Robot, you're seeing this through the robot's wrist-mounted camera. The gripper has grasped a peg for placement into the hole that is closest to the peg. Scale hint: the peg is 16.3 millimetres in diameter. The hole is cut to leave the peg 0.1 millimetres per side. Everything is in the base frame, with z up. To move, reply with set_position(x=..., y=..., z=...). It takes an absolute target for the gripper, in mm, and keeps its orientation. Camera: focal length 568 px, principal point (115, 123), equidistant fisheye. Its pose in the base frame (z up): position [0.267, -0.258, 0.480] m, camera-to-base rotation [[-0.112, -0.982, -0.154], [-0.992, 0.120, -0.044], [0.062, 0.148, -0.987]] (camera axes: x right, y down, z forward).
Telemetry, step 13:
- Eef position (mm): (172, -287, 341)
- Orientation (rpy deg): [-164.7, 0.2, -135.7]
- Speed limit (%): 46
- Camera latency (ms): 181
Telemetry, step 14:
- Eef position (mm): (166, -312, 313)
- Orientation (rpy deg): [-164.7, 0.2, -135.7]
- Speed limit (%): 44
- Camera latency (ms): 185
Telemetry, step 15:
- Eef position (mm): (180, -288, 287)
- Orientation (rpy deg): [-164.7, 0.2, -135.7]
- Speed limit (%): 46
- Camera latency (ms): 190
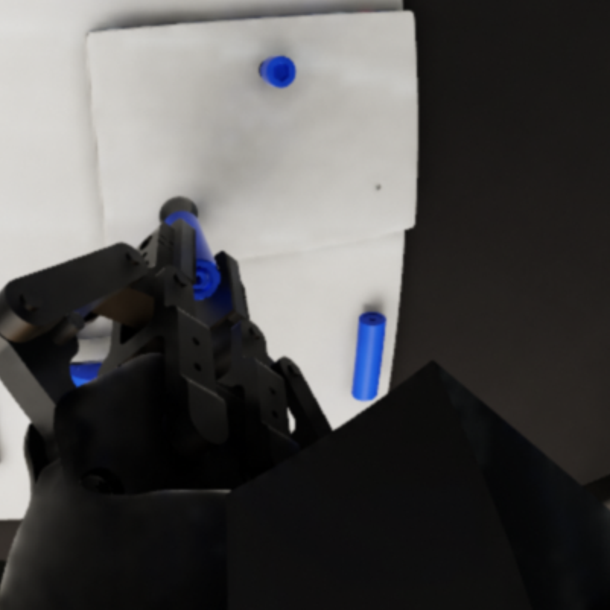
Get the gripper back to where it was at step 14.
set_position(x=166, y=-312, z=313)
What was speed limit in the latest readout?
46%
